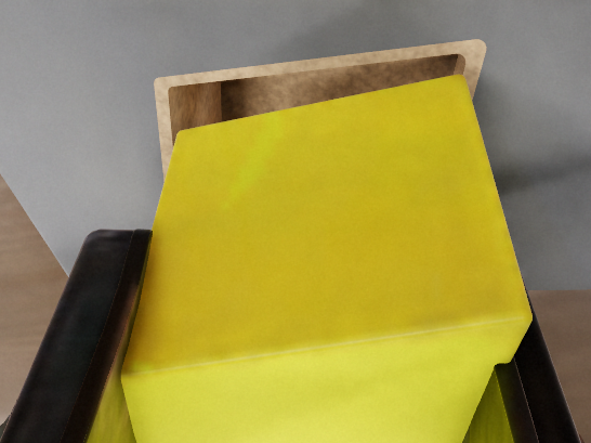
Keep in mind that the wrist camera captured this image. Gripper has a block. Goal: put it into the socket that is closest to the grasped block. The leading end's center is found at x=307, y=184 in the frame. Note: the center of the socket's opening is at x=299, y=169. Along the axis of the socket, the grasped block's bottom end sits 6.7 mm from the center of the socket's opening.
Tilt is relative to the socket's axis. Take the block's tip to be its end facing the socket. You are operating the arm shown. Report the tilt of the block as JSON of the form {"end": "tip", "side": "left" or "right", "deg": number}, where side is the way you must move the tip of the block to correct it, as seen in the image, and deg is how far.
{"end": "tip", "side": "right", "deg": 11.6}
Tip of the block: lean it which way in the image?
Right
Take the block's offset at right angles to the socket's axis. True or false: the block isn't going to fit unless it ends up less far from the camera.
False
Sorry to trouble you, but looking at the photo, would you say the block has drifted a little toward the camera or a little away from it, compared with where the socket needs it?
toward
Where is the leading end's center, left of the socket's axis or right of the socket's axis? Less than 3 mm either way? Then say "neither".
neither
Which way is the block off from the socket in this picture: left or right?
right
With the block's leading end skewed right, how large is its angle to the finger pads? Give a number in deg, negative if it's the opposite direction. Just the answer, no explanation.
-0.1
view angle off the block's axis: 39.0°
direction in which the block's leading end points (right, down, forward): [0.00, -0.71, 0.70]
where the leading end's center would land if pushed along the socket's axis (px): x=316, y=158
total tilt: 11.8°
